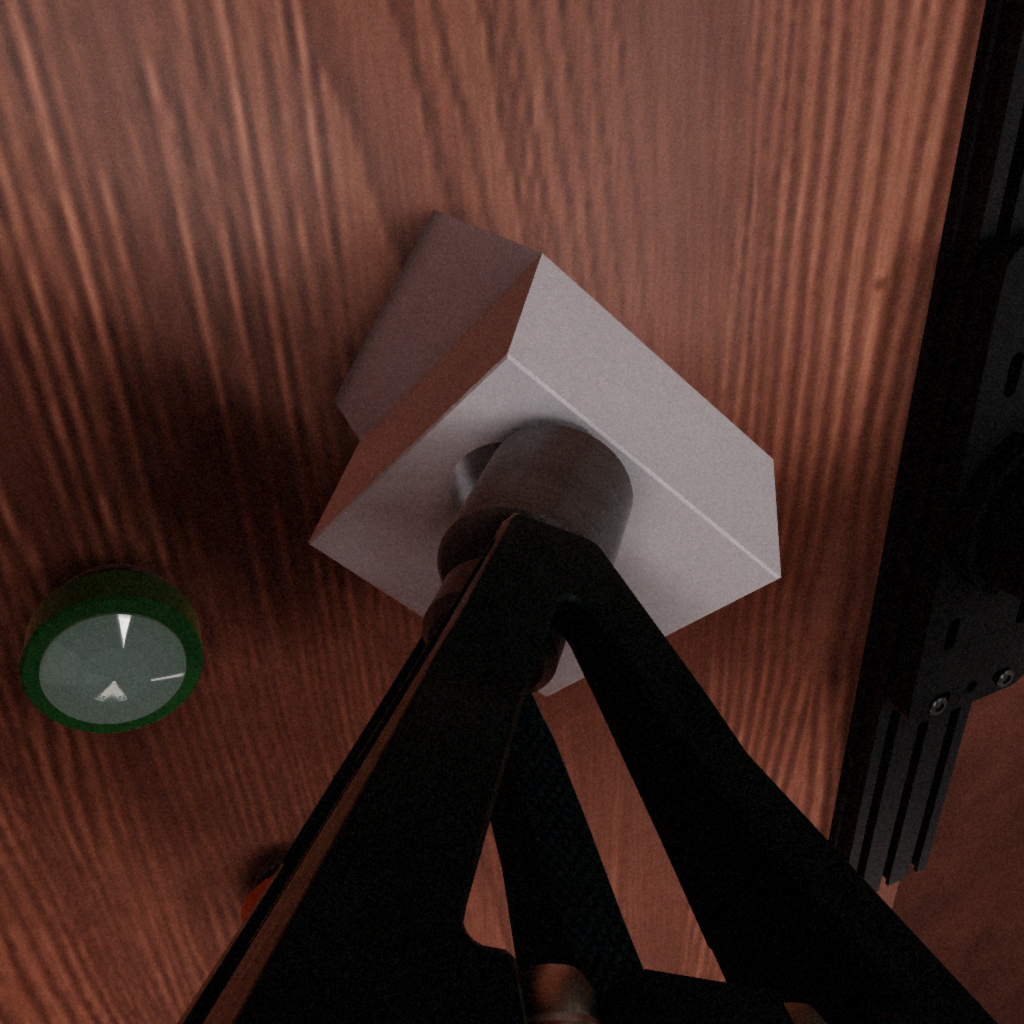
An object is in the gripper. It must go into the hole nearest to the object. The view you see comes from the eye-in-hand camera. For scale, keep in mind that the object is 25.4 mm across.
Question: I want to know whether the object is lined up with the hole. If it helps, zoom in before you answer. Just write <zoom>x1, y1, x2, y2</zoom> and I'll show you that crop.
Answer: <zoom>370, 180, 800, 610</zoom>
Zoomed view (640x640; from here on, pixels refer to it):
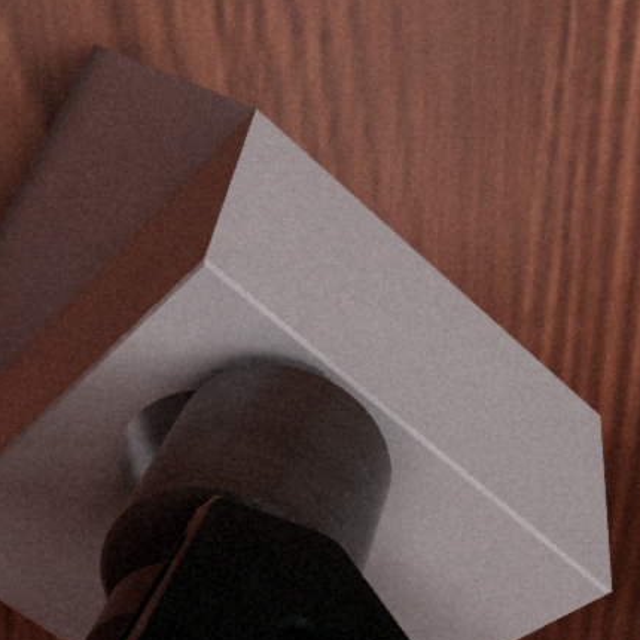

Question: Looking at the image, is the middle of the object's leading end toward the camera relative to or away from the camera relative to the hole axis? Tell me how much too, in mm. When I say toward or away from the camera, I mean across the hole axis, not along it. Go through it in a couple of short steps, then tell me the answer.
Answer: Leading end at (282, 459), hole at (223, 473)
Gap along the axis ≈ 5.8 mm
Pushed straight in, it lands at (289, 427)
Its miss has a component of 60.7 px toward the camera
Scale that way ≈ 6.07 px/mm
Offset = 60.7 / 6.07 = 10.0 mm
=> 10.0 mm toward

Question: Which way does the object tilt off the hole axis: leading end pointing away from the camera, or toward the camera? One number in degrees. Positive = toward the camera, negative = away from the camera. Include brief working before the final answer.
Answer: If it were straight, the object would be seen about 43° from end-on
It's seen about 36° from end-on
Its back end leans 43 - 36 = 7° toward the camera, so its leading end points away from the camera
=> -7

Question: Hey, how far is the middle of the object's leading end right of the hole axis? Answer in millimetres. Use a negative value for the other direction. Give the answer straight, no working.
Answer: 6.4
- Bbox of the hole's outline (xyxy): [118, 389, 330, 549]
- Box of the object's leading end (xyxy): [177, 360, 392, 548]
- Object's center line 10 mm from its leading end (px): (260, 508)
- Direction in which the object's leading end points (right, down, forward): [0.28, -0.55, 0.78]
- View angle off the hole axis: 44°
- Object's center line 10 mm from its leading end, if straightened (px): (269, 520)
